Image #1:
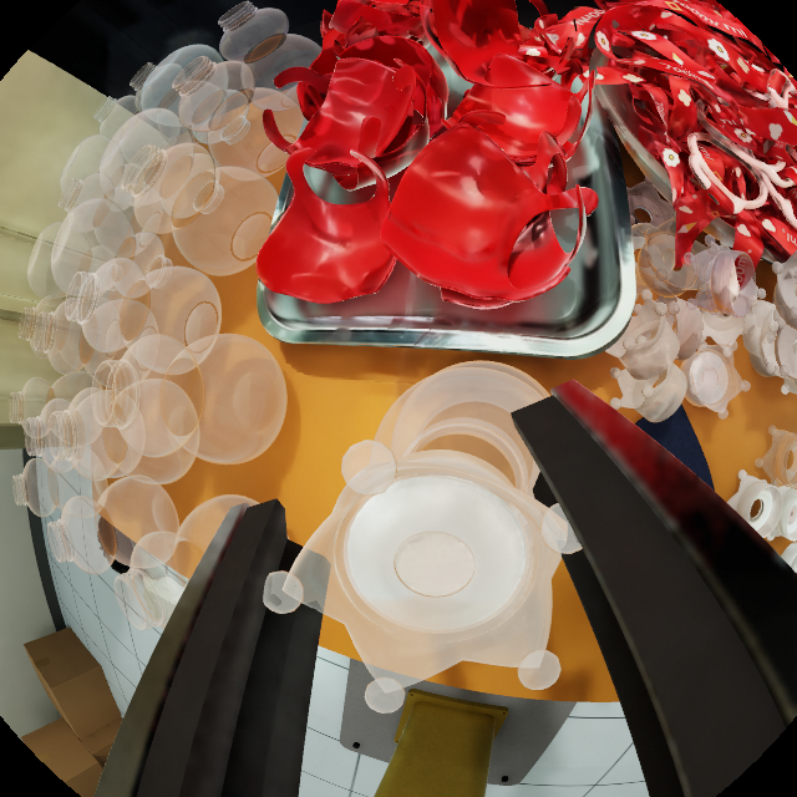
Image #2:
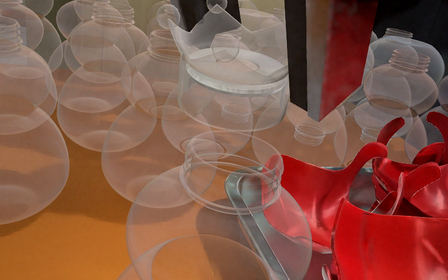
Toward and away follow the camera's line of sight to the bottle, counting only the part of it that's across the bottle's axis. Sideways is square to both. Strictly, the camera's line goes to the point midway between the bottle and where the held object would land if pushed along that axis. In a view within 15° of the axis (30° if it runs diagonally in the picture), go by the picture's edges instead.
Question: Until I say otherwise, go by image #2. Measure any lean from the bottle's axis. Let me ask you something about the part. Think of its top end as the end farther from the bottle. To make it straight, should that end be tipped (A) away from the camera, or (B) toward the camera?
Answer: A
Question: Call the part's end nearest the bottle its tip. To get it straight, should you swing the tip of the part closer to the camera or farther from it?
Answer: closer
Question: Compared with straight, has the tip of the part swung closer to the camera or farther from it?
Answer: farther
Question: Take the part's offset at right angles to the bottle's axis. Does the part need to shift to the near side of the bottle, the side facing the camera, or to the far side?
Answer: far
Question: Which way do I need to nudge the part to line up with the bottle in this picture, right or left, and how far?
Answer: Right, 4.6 mm
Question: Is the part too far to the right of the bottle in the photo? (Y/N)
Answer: N
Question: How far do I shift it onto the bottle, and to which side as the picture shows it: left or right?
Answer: 4.6 mm to the right
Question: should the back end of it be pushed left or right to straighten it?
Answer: right
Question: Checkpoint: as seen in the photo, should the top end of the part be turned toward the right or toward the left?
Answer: right
